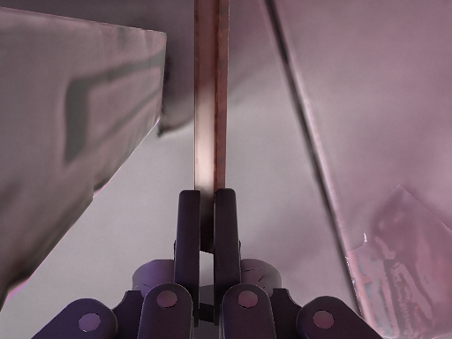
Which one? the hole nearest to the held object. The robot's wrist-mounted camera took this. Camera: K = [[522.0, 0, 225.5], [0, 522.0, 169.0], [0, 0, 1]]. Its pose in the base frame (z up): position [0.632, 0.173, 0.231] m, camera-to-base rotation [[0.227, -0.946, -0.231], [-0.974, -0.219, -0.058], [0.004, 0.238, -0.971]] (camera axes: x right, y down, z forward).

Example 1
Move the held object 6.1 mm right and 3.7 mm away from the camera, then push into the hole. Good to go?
Not yet. Tilt the held object's tail end 13° right and 8° towards the camera, pivoting on its leading end. Twist it 22° counterclockwise, as seen from its tail end. Then make that move, and push it straight in.

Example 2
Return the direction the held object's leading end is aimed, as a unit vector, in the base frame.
[-0.97, -0.21, -0.13]

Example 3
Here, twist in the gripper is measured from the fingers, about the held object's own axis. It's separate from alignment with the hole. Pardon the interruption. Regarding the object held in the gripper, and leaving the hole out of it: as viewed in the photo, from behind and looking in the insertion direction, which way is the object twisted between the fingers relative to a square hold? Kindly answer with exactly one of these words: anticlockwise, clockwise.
clockwise

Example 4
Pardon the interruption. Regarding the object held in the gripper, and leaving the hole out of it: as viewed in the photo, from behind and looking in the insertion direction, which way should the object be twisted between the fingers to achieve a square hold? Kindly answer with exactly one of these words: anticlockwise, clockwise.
anticlockwise

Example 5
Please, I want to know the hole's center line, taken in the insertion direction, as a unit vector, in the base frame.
[-0.96, 0.00, -0.29]

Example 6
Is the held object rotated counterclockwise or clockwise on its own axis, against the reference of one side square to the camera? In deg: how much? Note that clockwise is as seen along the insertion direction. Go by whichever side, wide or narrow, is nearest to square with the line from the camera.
26° clockwise

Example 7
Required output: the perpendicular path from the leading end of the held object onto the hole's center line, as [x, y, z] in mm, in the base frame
[0.9, -6.5, -3.0]
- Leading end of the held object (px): [209, 247]
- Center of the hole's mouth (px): [209, 313]
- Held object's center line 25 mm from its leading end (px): [209, 178]
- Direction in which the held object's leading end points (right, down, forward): [-0.02, 0.93, 0.36]
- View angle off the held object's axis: 60°
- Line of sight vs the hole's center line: 45°
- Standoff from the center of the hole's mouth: 32.7 mm
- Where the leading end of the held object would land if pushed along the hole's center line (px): [191, 315]
